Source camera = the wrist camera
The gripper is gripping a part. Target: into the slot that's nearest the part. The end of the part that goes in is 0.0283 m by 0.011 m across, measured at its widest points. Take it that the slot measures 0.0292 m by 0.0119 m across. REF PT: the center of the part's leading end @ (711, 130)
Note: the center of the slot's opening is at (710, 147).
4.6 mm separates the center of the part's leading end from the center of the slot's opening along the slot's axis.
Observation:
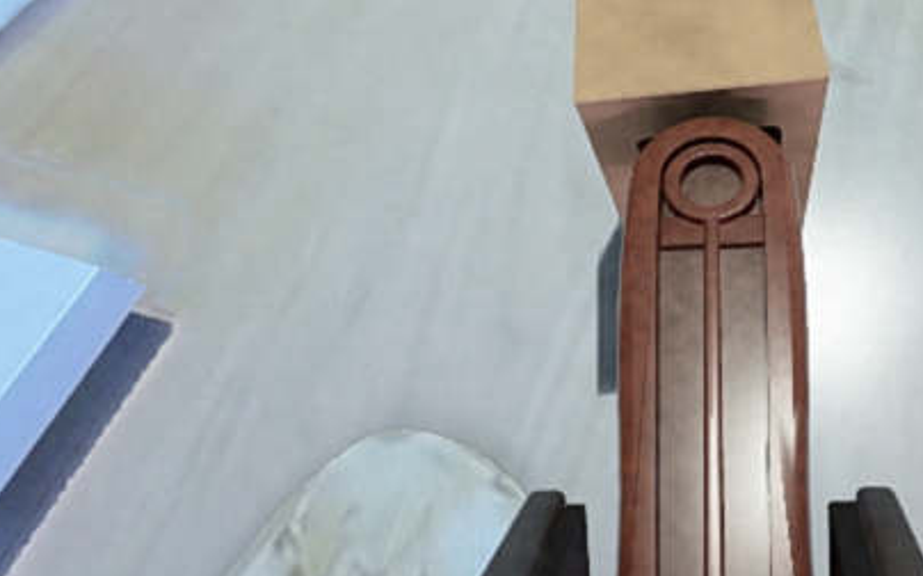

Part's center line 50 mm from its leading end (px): (713, 412)
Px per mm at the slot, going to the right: 4.9
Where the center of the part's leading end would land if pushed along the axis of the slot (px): (709, 110)
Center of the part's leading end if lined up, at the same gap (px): (712, 166)
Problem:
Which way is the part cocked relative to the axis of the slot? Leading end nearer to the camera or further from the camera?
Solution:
Further
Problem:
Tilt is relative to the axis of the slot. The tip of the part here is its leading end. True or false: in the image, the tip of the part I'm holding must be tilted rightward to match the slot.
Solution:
False
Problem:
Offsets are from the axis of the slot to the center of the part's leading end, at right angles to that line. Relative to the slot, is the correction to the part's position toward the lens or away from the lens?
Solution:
Away from the lens
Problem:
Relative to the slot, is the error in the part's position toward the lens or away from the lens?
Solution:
Toward the lens
